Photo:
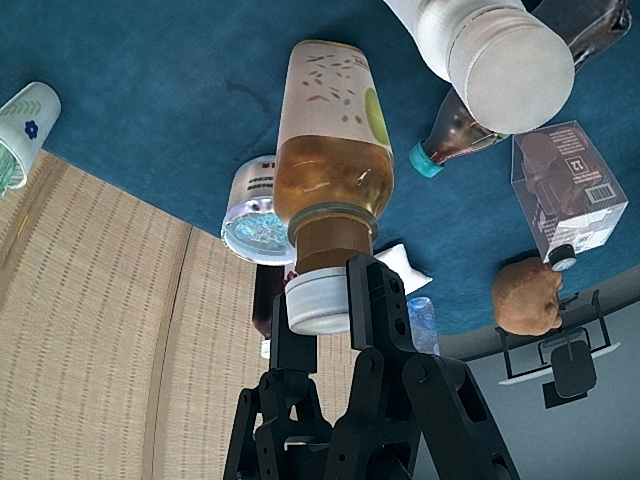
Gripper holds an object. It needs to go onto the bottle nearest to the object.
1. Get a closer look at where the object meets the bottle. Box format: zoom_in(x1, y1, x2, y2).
zoom_in(250, 190, 410, 350)
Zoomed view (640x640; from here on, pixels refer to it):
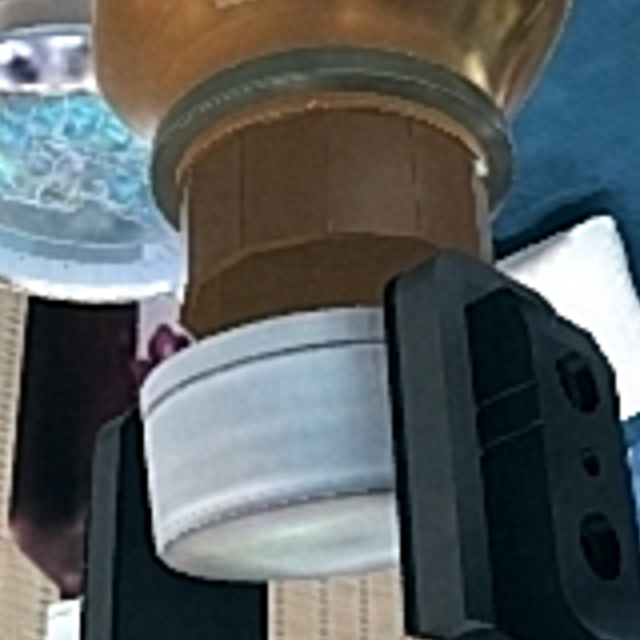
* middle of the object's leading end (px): (322, 380)
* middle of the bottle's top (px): (338, 313)
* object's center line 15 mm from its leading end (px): (340, 509)
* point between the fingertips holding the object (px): (317, 411)
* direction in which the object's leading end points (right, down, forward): [-0.11, -0.88, 0.47]
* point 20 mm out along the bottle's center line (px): (344, 487)
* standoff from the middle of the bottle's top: 4.6 mm
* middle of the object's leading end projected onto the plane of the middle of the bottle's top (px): (321, 344)
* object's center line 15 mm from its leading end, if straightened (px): (326, 506)
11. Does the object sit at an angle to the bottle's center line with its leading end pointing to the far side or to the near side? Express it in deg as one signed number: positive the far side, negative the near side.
-5
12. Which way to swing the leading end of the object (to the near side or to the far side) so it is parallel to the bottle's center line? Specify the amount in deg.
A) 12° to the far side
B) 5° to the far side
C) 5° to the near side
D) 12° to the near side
B
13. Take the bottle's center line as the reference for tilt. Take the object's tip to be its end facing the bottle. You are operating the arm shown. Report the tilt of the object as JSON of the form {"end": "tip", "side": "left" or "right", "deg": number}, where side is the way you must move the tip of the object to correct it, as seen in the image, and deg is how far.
{"end": "tip", "side": "right", "deg": 6}
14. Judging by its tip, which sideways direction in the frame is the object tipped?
Left
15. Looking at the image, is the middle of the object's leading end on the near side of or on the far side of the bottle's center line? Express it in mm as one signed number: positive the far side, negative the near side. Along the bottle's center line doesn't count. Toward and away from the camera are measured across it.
7.3
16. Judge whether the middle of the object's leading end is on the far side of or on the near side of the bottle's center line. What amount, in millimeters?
far side, 7.3 mm
